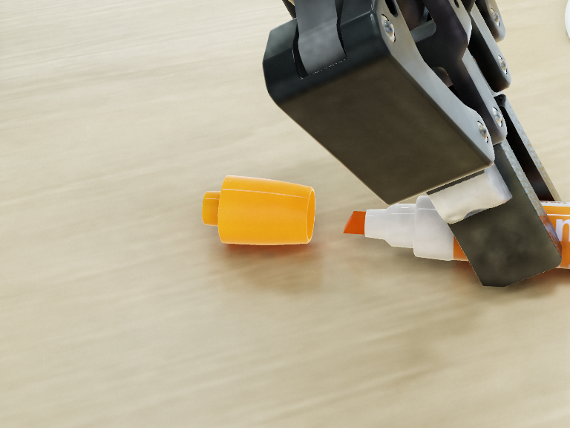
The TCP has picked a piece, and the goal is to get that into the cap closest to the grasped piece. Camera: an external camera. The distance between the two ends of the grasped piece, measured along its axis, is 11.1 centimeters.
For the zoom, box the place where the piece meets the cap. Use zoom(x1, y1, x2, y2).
zoom(250, 140, 450, 340)
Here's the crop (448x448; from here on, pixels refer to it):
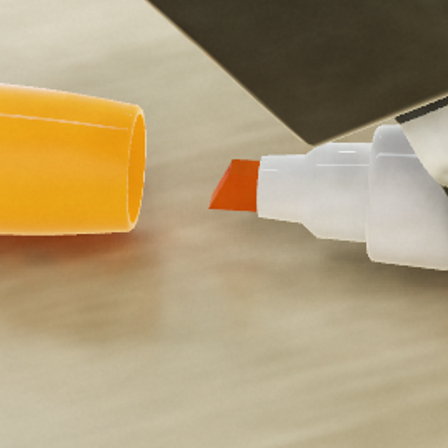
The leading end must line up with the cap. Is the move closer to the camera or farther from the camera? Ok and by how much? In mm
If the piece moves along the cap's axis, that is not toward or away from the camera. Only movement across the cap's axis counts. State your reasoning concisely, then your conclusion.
Leading end at (210, 190), cap at (136, 168)
Gap along the axis ≈ 8.7 mm
Pushed straight in, it lands at (137, 185)
Its miss has a component of 2.2 px farther from the camera
Scale that way ≈ 1.26 px/mm
Offset = 2.2 / 1.26 = 1.7 mm
Answer: 1.7 mm closer
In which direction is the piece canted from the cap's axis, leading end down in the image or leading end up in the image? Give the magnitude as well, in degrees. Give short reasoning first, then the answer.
Leading end at (210, 190)
20 mm back along its center line: (380, 200)
If it were straight, that would be at (380, 202)
The difference has a component of 1.7 px up in the image
At about 8.55 px/mm, that's 1.7 / 8.55 = 0.2 mm
Its rear end leans asin(0.2 / 20) = 1° that way, so its leading end points down in the image
Answer: 1° down
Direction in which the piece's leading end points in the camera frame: [-0.98, -0.06, 0.16]
